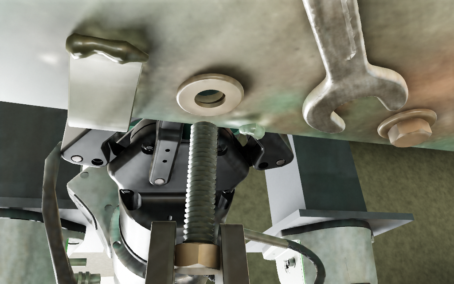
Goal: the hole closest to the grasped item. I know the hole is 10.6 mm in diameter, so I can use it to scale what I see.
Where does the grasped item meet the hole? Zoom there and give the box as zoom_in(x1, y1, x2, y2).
zoom_in(120, 50, 330, 260)
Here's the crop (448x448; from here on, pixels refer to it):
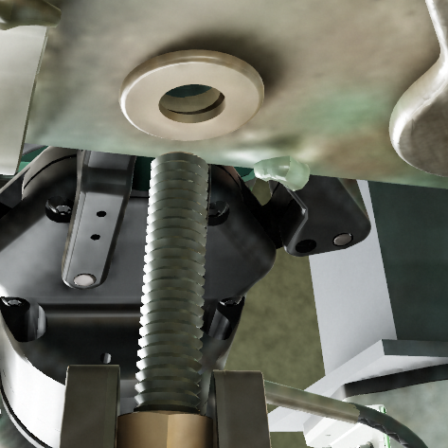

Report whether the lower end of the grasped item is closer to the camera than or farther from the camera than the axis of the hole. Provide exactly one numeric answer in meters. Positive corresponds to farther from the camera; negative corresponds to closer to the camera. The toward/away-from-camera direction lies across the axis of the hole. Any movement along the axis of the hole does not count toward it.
-0.0005

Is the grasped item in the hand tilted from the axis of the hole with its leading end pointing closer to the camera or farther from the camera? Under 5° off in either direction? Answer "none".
none

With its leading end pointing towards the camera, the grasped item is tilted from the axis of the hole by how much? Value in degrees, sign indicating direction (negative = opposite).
1

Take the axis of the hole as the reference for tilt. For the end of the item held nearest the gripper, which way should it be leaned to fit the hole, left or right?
right

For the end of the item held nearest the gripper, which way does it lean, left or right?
left

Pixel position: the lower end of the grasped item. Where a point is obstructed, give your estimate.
(180, 163)

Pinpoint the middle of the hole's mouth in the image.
(192, 104)

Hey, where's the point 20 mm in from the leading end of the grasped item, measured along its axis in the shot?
(173, 282)

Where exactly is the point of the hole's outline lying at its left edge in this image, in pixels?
(158, 106)

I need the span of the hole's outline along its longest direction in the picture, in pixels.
68

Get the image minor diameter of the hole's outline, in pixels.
39

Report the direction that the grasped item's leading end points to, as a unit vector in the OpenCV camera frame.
[0.02, -0.89, 0.46]

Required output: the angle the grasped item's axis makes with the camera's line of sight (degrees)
60

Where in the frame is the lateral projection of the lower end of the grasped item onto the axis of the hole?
(196, 163)

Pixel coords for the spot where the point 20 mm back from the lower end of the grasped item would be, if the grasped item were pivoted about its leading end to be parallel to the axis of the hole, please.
(187, 281)

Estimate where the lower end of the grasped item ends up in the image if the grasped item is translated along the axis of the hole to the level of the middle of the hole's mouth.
(176, 103)
